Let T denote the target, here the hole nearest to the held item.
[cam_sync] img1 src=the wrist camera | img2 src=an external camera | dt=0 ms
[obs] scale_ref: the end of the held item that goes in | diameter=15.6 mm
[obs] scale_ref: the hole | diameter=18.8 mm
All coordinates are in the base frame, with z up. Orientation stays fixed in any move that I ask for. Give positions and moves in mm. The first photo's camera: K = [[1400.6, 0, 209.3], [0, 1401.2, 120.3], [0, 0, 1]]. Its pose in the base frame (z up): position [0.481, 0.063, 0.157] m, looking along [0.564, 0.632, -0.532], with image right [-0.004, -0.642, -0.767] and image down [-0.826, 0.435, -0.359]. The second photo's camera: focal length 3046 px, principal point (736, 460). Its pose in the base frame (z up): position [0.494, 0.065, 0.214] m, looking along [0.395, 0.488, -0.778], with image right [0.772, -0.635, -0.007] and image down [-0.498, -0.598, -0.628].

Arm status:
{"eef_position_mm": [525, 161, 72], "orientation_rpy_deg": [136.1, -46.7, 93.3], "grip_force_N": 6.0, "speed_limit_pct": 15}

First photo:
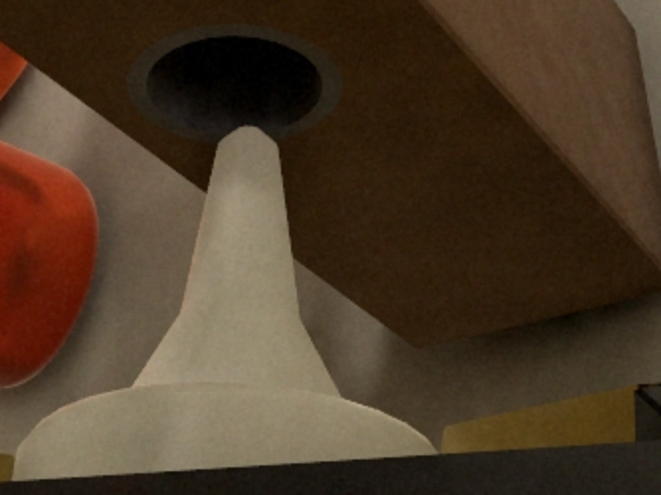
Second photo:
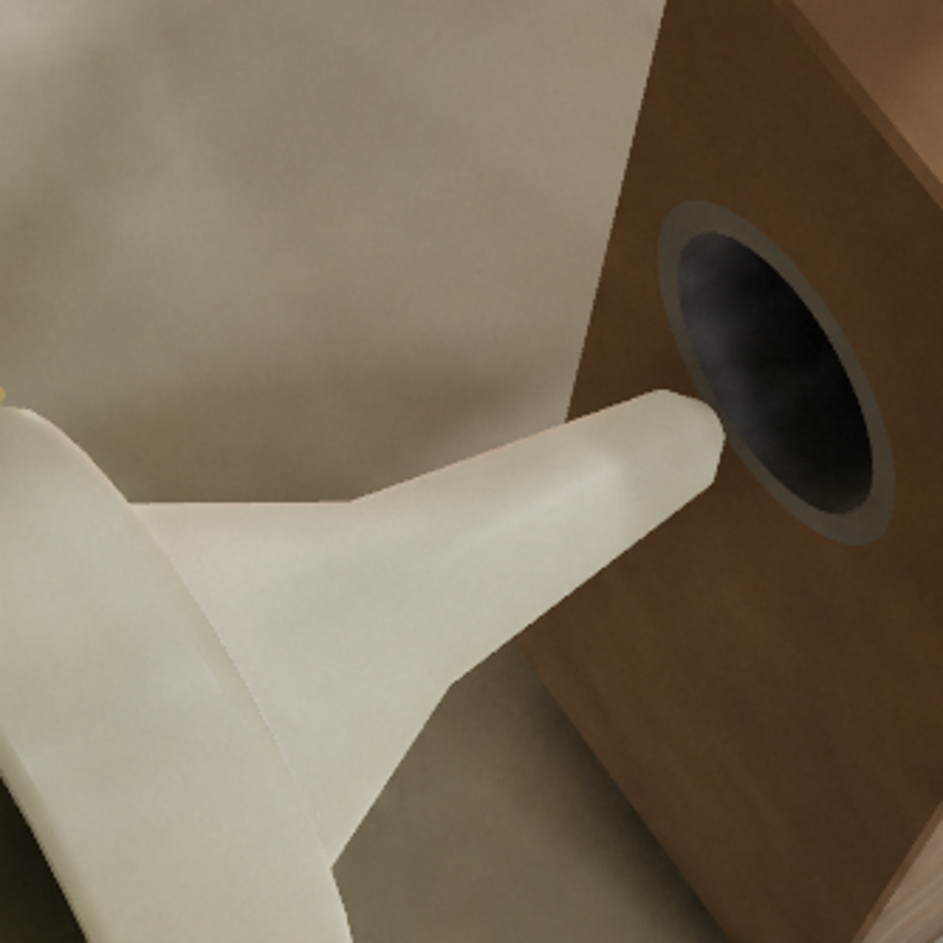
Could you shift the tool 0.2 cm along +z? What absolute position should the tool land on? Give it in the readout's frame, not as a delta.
[525, 161, 74]
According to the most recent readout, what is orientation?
[136.1, -46.7, 93.3]
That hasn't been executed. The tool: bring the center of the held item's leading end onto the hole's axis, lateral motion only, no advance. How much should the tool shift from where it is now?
[0, -2, 4]
